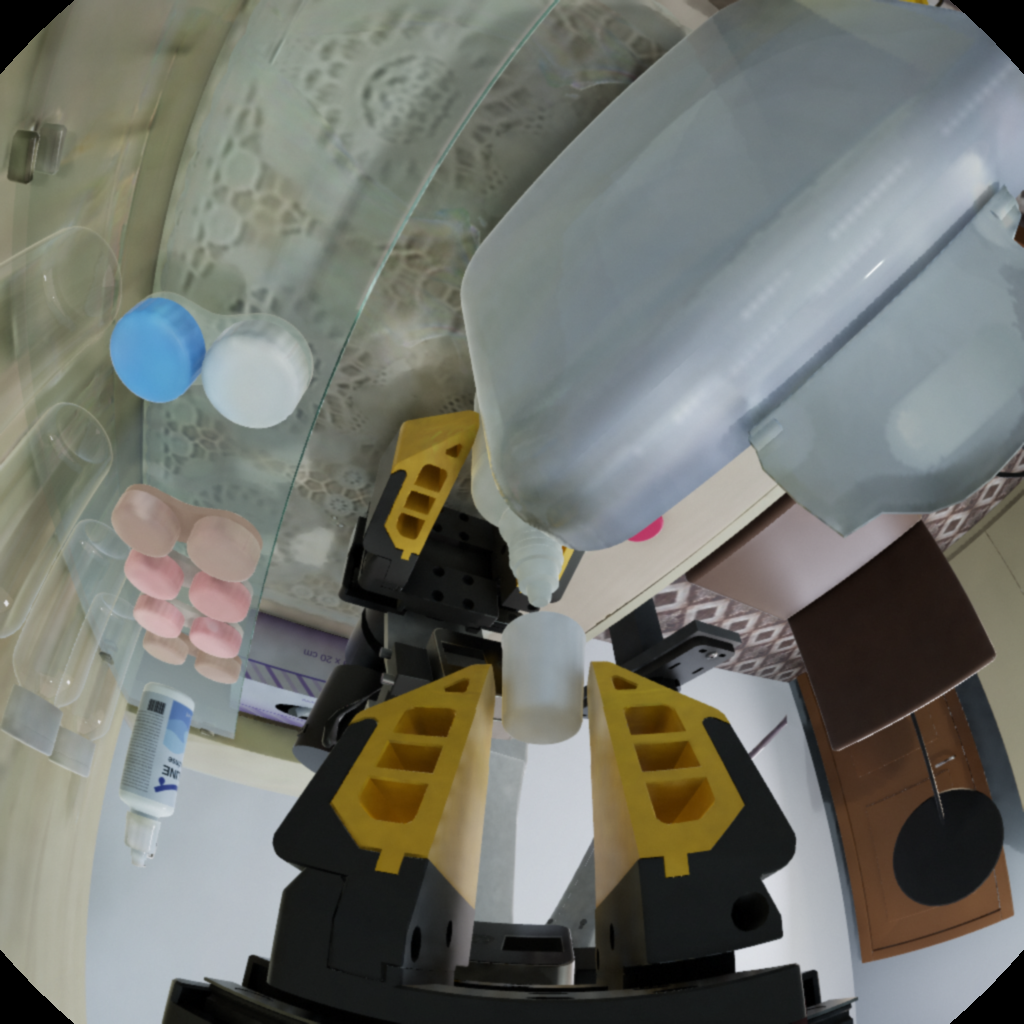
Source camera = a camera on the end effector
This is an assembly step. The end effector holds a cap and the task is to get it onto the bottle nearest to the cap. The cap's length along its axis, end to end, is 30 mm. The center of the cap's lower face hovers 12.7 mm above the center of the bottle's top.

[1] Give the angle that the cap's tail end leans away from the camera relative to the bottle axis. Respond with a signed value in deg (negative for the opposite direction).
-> -15.8
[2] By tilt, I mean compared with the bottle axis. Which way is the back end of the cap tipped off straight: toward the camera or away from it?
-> The back end is tipped toward the camera.
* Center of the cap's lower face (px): (543, 640)
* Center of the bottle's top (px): (540, 603)
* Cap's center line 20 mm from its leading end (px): (542, 695)
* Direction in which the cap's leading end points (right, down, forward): [0.06, -0.52, 0.85]
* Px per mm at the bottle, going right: 3.3
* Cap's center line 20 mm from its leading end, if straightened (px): (550, 704)
